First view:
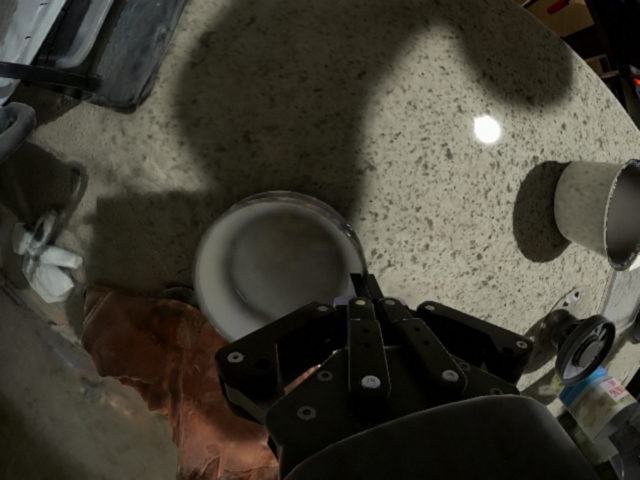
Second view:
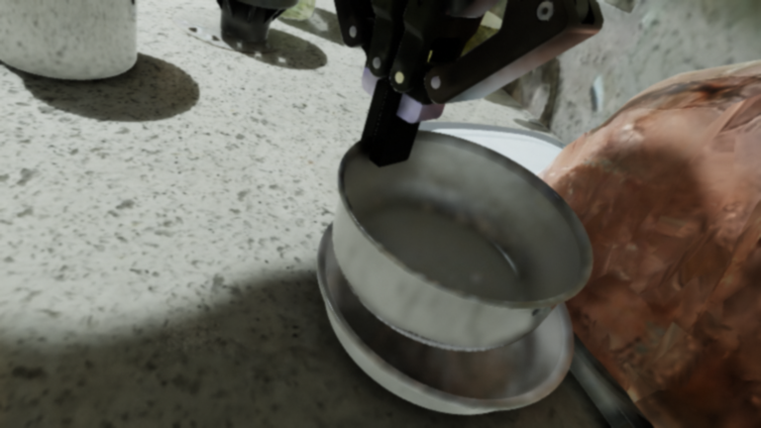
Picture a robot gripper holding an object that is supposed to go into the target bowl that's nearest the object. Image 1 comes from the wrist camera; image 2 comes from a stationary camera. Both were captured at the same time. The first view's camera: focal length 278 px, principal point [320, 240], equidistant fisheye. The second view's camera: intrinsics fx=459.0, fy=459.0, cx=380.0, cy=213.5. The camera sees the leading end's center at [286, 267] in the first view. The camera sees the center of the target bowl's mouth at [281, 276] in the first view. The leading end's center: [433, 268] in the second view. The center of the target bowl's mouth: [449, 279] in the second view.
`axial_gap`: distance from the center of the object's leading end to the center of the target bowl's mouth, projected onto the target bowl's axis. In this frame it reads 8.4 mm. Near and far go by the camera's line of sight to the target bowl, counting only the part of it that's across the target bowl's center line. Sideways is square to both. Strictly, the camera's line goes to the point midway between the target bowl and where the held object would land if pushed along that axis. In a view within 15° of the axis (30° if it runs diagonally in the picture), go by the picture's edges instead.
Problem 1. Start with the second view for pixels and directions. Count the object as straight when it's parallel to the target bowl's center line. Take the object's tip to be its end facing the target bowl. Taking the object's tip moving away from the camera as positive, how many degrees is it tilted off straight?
2°

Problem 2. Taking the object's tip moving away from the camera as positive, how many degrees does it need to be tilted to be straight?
-2°

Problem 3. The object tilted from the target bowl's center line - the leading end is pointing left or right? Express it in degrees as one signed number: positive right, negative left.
1

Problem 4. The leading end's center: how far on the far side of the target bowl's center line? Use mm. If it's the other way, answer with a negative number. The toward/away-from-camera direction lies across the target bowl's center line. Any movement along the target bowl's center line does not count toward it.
-9
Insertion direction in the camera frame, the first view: [0.04, -0.28, 0.96]
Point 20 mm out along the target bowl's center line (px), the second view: [465, 251]
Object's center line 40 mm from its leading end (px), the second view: [465, 204]
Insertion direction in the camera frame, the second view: [-0.29, 0.75, 0.59]
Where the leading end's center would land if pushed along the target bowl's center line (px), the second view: [427, 280]
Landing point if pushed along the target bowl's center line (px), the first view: [288, 263]
